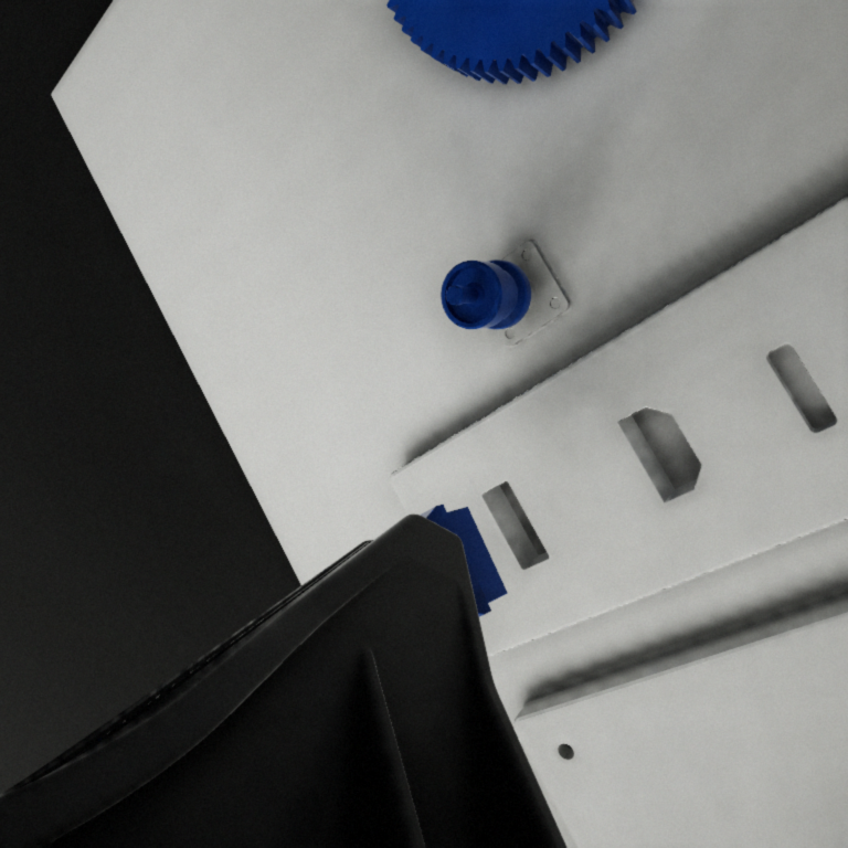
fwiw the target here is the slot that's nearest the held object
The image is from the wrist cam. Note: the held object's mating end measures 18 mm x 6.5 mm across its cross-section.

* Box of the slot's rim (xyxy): [480, 480, 550, 570]
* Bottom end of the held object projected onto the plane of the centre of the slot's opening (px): x=521, y=520
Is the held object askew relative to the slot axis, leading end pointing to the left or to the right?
Right
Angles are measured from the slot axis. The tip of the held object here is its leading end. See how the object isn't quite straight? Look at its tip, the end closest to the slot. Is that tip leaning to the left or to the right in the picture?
Right
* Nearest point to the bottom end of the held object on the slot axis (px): x=466, y=561
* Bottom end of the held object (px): x=474, y=555
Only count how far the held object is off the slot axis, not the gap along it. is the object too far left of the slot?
no
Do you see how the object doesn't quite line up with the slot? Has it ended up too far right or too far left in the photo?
It's ended up too far right.
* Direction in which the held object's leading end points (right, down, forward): [0.57, -0.05, 0.82]
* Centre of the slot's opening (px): x=514, y=525
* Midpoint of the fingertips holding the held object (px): x=409, y=540
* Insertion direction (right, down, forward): [0.49, -0.16, 0.86]
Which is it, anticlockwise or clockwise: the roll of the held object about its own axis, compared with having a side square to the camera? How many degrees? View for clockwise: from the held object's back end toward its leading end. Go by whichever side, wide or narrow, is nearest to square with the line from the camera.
Anticlockwise, 4°
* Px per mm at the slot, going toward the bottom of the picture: 4.2
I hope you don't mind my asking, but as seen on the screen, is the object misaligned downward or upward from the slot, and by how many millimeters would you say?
Upward, 1.5 mm
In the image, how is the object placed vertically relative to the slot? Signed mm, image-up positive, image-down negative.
+1.5 mm
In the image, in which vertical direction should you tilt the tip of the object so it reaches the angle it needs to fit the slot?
Up
